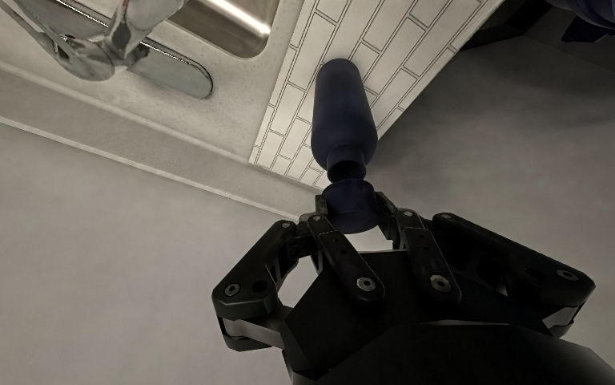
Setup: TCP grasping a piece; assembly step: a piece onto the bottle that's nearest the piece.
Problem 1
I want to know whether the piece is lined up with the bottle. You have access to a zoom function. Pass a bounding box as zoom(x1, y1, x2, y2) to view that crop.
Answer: zoom(280, 110, 430, 260)
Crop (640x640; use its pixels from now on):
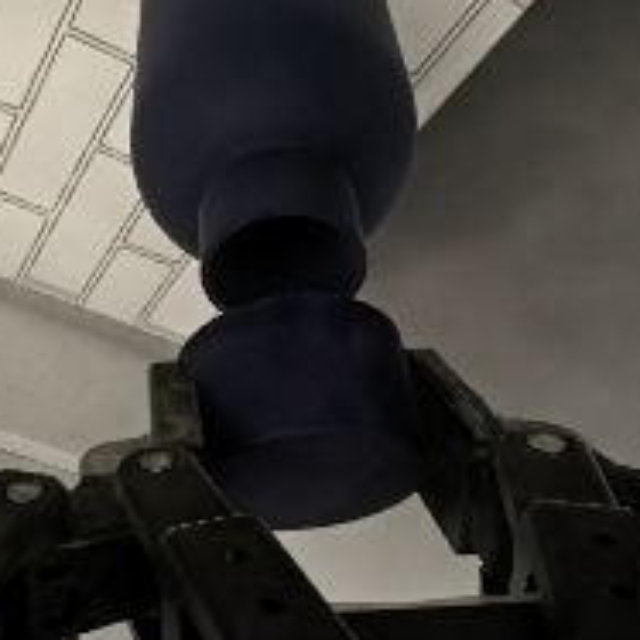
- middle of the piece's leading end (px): [285, 356]
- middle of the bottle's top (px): [282, 272]
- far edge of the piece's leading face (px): [290, 408]
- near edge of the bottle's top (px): [276, 208]
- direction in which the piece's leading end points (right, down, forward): [-0.04, -0.84, 0.54]
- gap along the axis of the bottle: 31.7 mm
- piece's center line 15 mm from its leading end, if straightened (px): [291, 419]
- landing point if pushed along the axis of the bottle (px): [275, 245]

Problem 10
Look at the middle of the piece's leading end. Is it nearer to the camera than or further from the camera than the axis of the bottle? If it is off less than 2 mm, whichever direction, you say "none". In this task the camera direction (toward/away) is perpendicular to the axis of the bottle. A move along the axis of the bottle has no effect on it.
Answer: nearer

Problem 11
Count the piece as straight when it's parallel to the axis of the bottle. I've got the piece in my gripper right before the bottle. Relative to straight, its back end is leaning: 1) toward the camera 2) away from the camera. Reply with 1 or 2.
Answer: 2

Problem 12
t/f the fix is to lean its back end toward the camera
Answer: true

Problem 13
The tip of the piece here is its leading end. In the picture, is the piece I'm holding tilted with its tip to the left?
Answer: Yes

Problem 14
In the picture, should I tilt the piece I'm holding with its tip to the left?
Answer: No
